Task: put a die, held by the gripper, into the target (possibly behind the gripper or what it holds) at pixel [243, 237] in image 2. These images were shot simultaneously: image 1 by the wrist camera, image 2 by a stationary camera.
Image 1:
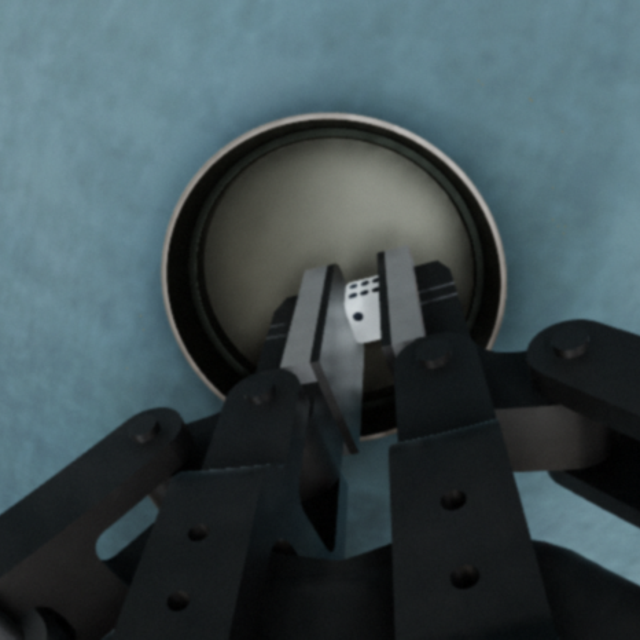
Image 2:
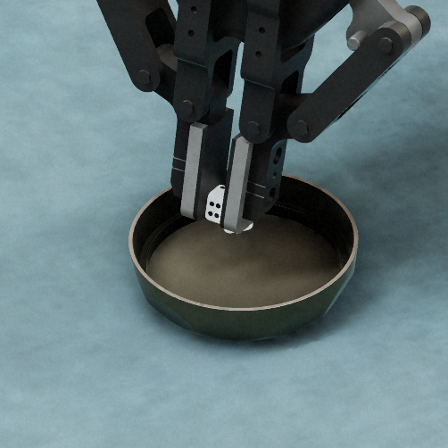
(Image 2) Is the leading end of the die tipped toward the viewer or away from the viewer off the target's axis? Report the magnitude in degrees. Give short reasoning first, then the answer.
If it were straight, the die would be seen about 52° from end-on
It's seen about 63° from end-on
Its back end leans 63 - 52 = 11° away from the viewer, so its leading end points toward the viewer
Answer: toward, 11°
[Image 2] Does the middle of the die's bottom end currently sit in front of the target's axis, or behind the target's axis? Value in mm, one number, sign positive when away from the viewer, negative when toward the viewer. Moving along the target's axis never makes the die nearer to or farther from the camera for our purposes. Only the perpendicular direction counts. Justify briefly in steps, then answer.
Image 2: leading end at x=221, y=218, target at x=243, y=237
Image 1: leading end at x=372, y=295, target at x=329, y=291
Let g be the gap along the axis, d the offset away from image 2's camera, and s the offset to the right in image 2
s ≈ -7.5 mm
In image 2 it looks 6.9 mm out along the axis: 0.79 g + 0.62 d = 6.9
In image 1 it looks 9.5 mm across the axis (right is positive): 0.88 d - 0.48 s = 9.5
Solving: g = 3.5 mm, d = 6.7 mm
Answer: +6.7
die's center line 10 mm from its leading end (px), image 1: x=372, y=320
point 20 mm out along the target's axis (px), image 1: x=319, y=320
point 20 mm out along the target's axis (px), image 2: x=242, y=193
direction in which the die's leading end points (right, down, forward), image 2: [-0.14, 0.87, 0.48]
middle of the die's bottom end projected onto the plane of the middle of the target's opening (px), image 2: x=222, y=226
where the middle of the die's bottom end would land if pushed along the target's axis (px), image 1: x=372, y=291
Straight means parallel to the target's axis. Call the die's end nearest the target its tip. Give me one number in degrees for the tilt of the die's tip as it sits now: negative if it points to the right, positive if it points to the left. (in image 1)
+3°
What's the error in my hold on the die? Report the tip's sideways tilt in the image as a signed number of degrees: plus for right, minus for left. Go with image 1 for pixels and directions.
-3°
